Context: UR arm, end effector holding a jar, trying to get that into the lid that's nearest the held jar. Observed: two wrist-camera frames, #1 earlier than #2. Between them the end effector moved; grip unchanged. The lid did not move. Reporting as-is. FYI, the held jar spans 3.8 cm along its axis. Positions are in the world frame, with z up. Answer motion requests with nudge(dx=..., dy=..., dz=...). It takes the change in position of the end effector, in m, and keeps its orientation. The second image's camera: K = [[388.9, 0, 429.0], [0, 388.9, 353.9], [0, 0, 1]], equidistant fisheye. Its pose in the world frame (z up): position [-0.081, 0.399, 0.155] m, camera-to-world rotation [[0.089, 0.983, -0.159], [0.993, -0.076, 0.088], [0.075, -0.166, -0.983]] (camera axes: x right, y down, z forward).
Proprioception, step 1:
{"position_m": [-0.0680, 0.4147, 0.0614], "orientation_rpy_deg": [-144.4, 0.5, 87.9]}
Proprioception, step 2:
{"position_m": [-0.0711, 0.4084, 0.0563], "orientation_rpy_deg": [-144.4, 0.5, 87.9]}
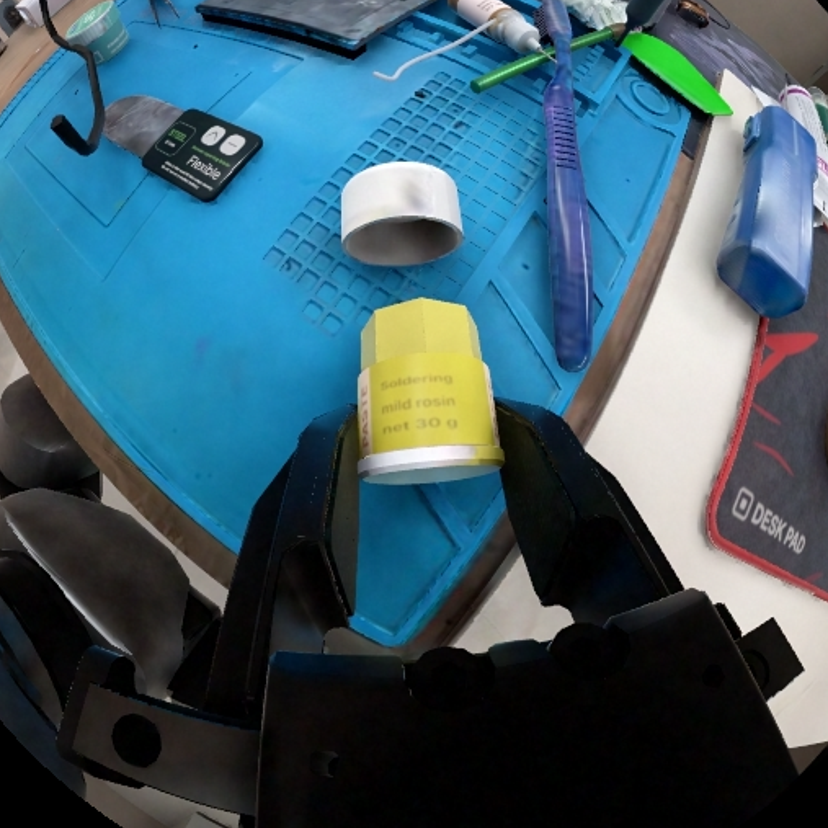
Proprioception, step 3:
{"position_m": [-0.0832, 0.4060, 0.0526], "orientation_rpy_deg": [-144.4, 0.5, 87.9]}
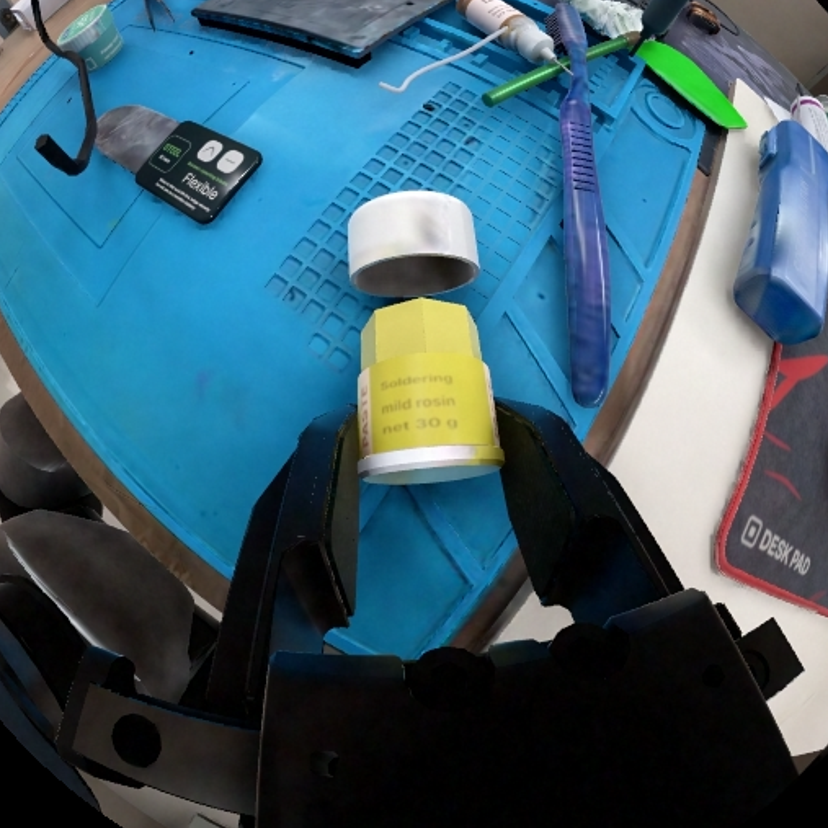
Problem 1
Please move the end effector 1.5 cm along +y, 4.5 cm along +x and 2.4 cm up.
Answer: nudge(dx=0.0450, dy=0.0150, dz=0.0240)
